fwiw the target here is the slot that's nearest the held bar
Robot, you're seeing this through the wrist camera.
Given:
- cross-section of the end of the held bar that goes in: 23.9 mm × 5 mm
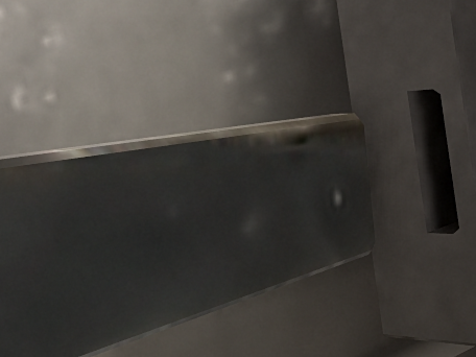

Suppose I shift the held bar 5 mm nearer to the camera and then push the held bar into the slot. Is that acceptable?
Yes. It's already straight, so go ahead.
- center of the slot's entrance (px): (433, 161)
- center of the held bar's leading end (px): (359, 180)
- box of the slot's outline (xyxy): [408, 89, 458, 233]
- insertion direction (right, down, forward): [0.75, -0.10, 0.65]
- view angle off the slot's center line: 30°
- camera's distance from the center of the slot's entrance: 17.4 cm
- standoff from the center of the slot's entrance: 15 mm
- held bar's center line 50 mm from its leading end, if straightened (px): (144, 239)
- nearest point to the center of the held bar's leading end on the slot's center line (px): (384, 175)
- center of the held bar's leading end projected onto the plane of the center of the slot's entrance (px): (409, 166)
